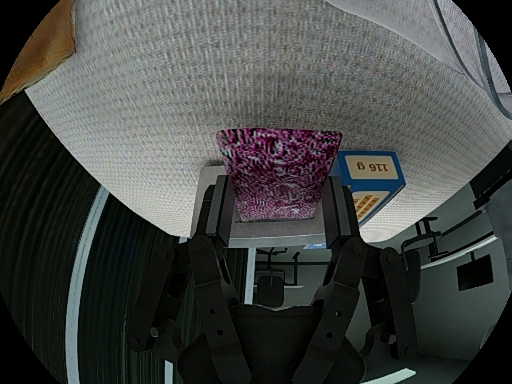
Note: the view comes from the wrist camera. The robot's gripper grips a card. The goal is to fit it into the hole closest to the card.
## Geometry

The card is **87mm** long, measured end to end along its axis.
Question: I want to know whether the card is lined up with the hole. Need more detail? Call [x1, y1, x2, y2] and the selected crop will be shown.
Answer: [200, 130, 330, 260]
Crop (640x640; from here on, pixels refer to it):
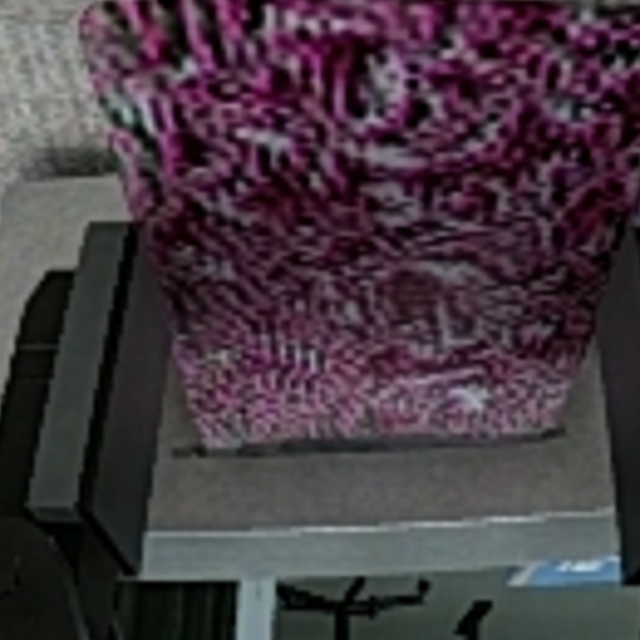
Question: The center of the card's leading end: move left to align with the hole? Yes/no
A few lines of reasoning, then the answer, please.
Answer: Leading end at (381, 438), hole at (369, 442)
Gap along the axis ≈ 2.0 mm
Pushed straight in, it lands at (381, 442)
Its miss has a component of 11.1 px right
Scale that way ≈ 6.11 px/mm
Offset = 11.1 / 6.11 = 1.8 mm
Answer: Yes
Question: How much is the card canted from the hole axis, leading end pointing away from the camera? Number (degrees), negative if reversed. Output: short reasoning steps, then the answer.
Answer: Leading end at (381, 438)
50 mm back along its center line: (388, 252)
If it were straight, that would be at (386, 271)
The difference has a component of 19.8 px farther from the camera
At about 7.3 px/mm, that's 19.8 / 7.3 = 2.7 mm
Its tail end leans asin(2.7 / 50) = 3° that way, so its leading end points closer to the camera
Answer: -3
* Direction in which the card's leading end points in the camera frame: [0.08, 0.55, 0.83]
